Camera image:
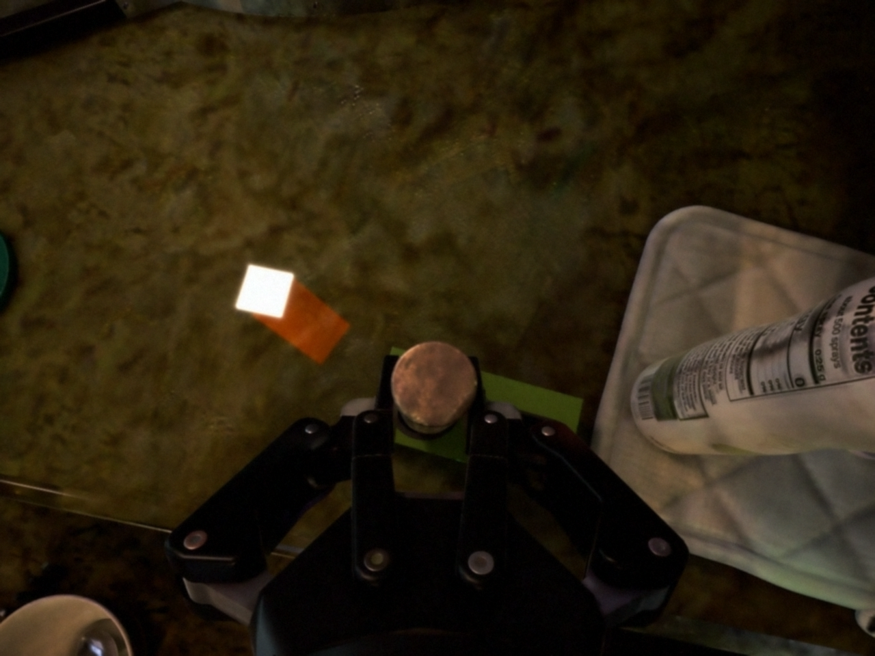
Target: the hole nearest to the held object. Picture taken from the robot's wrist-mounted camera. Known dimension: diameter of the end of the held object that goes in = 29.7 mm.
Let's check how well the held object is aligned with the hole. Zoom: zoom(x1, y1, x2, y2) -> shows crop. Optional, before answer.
zoom(370, 370, 490, 490)
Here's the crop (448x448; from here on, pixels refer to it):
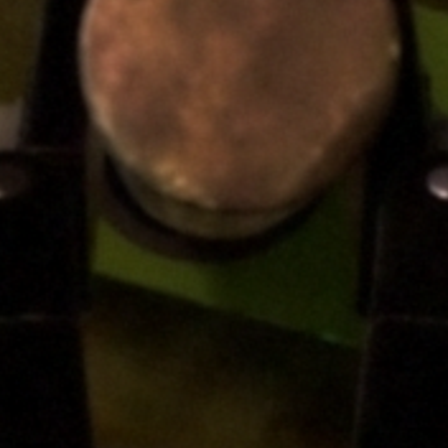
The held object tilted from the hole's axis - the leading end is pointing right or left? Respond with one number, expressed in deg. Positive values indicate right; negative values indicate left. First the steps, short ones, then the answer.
Leading end at [221, 123]
50 mm back along its center line: [230, 81]
If it were straight, that would be at [222, 85]
The difference has a component of 7.4 px right
At about 9.43 px/mm, that's 7.4 / 9.43 = 0.8 mm
Its back end leans asin(0.8 / 50) = 1° that way, so its leading end points left
Answer: -1
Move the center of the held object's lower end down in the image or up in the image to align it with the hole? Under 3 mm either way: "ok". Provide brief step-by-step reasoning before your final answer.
Leading end at [221, 123], hole at [206, 122]
Gap along the axis ≈ 3.0 mm
Pushed straight in, it lands at [221, 125]
Its miss has a component of 2.8 px down in the image
Scale that way ≈ 7.59 px/mm
Offset = 2.8 / 7.59 = 0.4 mm
Answer: ok
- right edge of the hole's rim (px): [323, 122]
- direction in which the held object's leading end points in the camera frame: [-0.03, 0.23, 0.97]
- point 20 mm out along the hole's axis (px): [205, 109]
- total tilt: 1°
